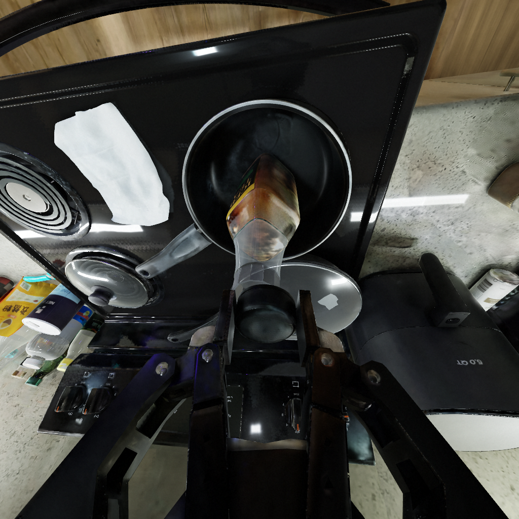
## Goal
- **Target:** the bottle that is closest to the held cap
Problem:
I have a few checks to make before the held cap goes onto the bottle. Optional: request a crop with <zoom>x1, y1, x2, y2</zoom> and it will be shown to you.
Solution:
<zoom>210, 220, 350, 360</zoom>
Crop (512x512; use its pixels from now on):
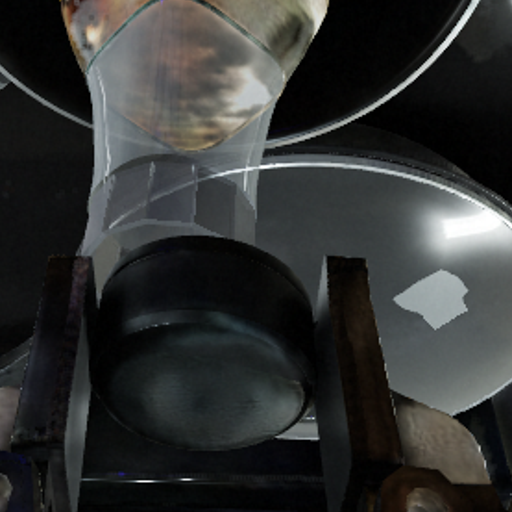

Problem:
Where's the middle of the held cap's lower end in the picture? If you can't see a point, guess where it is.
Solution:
(206, 304)

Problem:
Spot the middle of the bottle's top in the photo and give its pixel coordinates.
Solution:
(166, 276)

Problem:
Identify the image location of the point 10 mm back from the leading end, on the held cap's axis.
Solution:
(205, 347)

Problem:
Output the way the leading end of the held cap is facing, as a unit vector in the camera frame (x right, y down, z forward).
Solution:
[0.06, -0.59, 0.81]

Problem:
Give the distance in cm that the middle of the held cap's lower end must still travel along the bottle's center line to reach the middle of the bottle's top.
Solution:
0.60 cm

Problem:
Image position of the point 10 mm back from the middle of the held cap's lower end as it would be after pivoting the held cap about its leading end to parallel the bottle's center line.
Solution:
(204, 352)

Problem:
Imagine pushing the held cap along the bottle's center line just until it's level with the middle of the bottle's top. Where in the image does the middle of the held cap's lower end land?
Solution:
(208, 279)

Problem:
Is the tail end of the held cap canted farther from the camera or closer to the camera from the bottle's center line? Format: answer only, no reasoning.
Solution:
Closer

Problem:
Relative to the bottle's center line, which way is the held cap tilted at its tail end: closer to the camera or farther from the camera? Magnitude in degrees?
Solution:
8° closer

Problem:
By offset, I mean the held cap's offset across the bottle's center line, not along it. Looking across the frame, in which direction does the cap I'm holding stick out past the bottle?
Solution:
To the right.

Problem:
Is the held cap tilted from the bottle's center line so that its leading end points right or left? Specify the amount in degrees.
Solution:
0°
